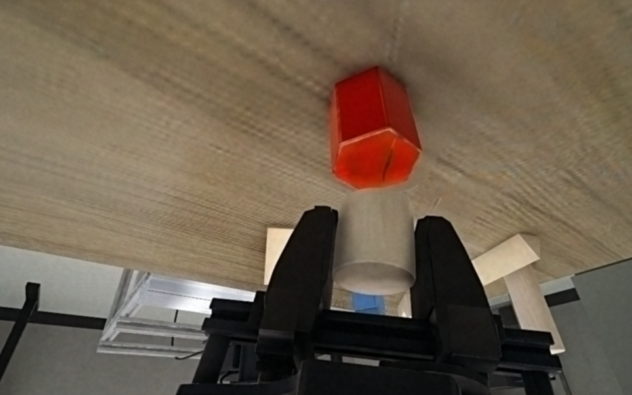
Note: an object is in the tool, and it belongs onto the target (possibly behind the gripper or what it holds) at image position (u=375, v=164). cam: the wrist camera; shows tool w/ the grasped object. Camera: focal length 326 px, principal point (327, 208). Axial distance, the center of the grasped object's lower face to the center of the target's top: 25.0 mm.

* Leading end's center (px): (375, 209)
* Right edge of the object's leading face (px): (413, 209)

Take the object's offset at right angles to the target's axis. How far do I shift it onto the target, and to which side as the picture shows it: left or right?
2.5 mm to the right

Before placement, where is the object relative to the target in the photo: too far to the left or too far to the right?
It's too far to the left.
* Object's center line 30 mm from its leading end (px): (372, 280)

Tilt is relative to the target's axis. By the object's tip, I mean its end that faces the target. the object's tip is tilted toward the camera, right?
no

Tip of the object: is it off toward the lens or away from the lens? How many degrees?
Away from the lens, 3°
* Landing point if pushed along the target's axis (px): (369, 162)
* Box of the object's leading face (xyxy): [339, 187, 413, 229]
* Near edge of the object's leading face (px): (372, 186)
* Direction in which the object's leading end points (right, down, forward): [0.12, -0.82, 0.56]

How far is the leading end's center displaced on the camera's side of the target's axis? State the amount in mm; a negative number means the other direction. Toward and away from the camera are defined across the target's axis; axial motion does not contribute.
2.1

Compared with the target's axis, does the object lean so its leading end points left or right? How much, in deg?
Right, 8°

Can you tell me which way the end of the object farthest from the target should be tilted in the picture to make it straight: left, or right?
Right
